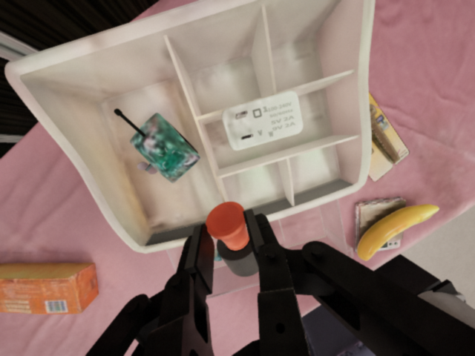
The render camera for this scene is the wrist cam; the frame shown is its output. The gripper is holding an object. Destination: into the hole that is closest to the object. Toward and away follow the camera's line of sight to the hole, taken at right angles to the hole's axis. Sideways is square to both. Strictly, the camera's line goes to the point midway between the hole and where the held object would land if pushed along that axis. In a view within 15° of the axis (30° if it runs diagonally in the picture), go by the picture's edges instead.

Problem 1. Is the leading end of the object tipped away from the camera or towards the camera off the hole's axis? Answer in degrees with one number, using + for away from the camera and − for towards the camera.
7
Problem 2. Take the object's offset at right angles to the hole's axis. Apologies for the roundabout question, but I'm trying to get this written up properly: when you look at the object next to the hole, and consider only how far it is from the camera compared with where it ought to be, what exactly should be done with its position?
Move it farther from the camera
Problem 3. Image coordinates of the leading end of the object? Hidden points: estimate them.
[237, 238]
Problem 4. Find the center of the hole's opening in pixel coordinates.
[237, 238]
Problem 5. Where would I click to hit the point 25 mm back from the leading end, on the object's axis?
[226, 221]
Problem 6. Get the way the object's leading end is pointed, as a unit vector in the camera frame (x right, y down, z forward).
[0.31, 0.72, 0.62]
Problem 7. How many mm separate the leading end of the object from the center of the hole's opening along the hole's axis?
19.6 mm
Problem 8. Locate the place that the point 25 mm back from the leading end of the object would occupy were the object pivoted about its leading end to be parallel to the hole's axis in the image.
[226, 218]
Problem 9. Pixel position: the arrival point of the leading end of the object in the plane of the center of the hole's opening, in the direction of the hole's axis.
[245, 251]
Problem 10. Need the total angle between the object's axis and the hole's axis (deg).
7 degrees
